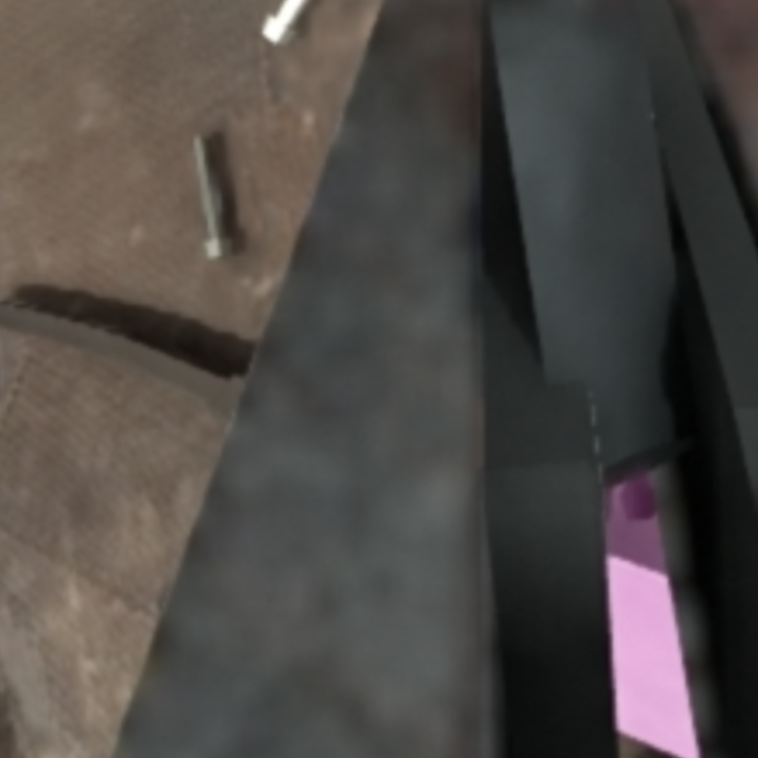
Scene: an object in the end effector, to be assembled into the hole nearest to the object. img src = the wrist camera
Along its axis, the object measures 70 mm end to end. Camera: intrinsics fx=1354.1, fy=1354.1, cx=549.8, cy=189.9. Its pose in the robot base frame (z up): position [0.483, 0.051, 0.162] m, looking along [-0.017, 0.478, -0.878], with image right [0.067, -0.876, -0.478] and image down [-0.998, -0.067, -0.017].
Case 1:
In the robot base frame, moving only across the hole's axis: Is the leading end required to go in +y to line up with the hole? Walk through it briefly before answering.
Move right ≈ 3.3 mm, along [0.14, -0.89, -0.44]
Move away from the camera ≈ 2.7 mm, along [0.57, 0.44, -0.70]
y: 3.3 × -0.89 + 2.7 × 0.44 = -1.7 mm
=> no
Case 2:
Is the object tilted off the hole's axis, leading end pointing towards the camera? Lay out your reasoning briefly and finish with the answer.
If it were straight, the object would be seen about 41° from end-on
It's seen about 15° from end-on
Its tail end leans 41 - 15 = 26° towards the camera, so its leading end points away from the camera
=> no
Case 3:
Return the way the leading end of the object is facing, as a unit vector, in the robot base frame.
[-0.49, 0.33, -0.81]
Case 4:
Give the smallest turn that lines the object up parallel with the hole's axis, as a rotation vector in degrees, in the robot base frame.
[-4, 22, 12]
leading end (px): (605, 513)
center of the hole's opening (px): (645, 493)
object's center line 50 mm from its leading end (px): (577, 223)
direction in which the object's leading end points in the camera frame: [0.06, 0.48, 0.88]
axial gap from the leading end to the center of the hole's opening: 1.0 mm
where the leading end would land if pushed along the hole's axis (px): (605, 522)
